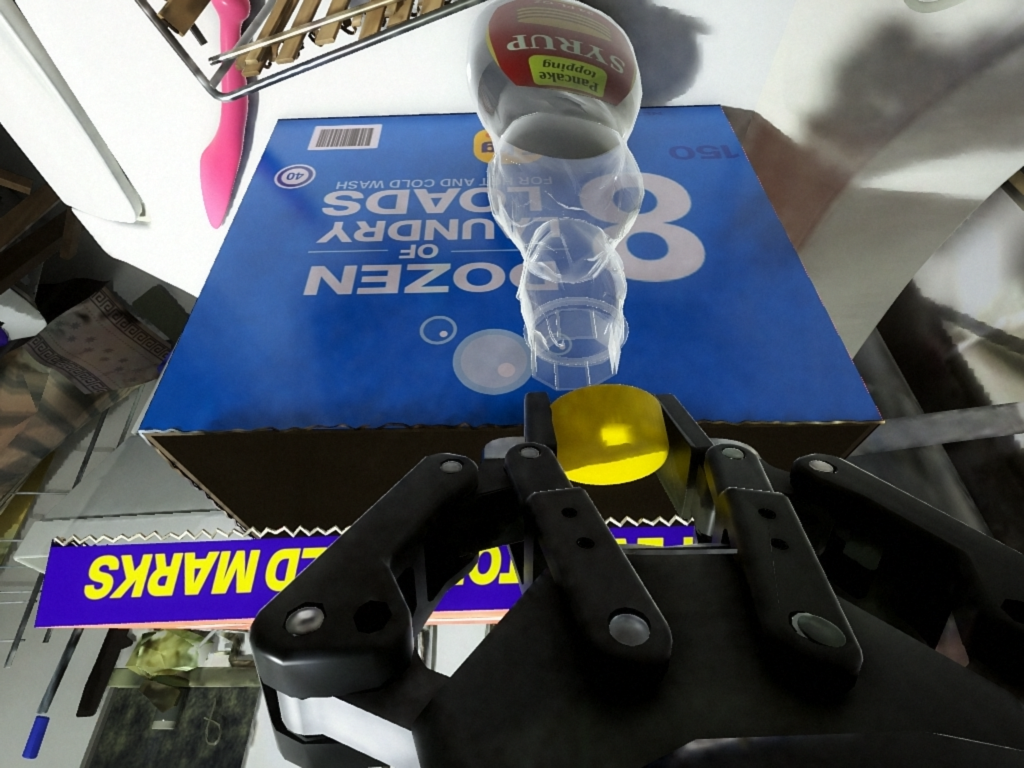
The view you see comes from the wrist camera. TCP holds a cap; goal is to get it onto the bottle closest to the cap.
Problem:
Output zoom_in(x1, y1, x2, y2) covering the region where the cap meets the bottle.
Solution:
zoom_in(490, 280, 720, 510)
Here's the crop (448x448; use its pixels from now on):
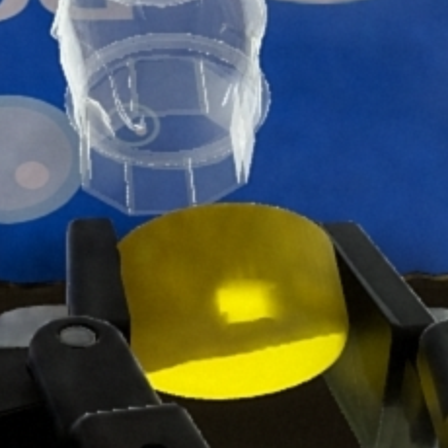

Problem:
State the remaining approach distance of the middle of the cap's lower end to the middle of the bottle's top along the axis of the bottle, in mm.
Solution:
20 mm

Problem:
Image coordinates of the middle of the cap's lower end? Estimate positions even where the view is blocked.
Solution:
(219, 264)

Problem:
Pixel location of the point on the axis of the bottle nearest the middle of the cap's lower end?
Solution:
(175, 266)

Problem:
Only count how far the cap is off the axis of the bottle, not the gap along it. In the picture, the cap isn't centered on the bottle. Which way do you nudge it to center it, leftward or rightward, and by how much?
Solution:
Leftward, 7 mm

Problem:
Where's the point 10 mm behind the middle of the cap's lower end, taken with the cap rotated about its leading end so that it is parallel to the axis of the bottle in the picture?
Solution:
(226, 320)

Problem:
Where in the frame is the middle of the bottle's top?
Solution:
(166, 165)

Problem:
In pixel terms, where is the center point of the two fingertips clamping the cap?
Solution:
(208, 268)

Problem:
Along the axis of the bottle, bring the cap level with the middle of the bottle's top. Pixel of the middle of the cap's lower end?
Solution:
(206, 163)

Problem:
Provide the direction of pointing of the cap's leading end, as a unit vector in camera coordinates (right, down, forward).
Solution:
[-0.02, -0.81, 0.58]

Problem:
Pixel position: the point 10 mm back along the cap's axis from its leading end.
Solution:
(226, 320)

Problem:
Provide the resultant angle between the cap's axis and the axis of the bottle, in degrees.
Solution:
1
